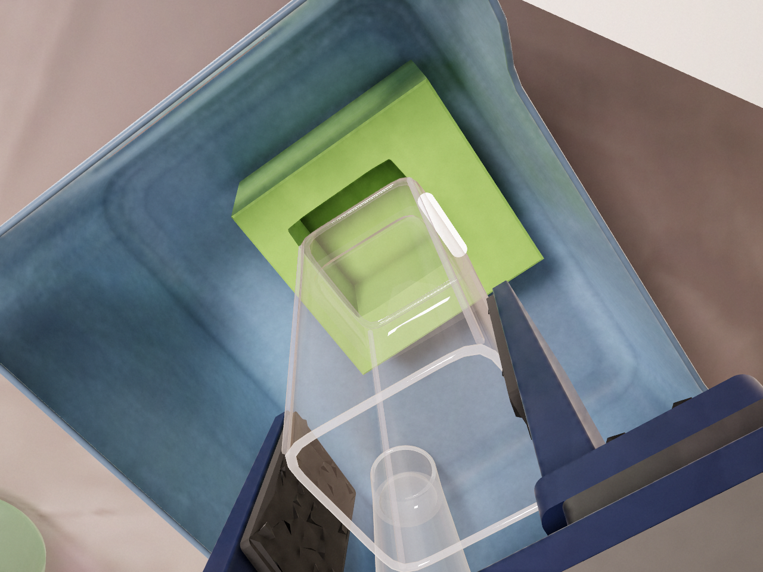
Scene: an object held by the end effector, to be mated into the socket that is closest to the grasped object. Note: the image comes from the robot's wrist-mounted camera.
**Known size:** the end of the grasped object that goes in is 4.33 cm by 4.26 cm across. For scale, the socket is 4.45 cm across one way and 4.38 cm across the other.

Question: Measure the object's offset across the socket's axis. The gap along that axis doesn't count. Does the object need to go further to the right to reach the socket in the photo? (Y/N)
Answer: N

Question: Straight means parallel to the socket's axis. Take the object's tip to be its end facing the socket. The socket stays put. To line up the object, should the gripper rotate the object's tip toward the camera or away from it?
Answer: Rotate the tip 7.1° away from the camera.

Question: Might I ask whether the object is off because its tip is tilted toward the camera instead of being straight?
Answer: Yes

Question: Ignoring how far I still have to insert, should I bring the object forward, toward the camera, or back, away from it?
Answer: I should bring it back.

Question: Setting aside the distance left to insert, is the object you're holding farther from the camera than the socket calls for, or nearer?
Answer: Nearer

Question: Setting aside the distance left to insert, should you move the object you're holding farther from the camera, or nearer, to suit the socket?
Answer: Farther
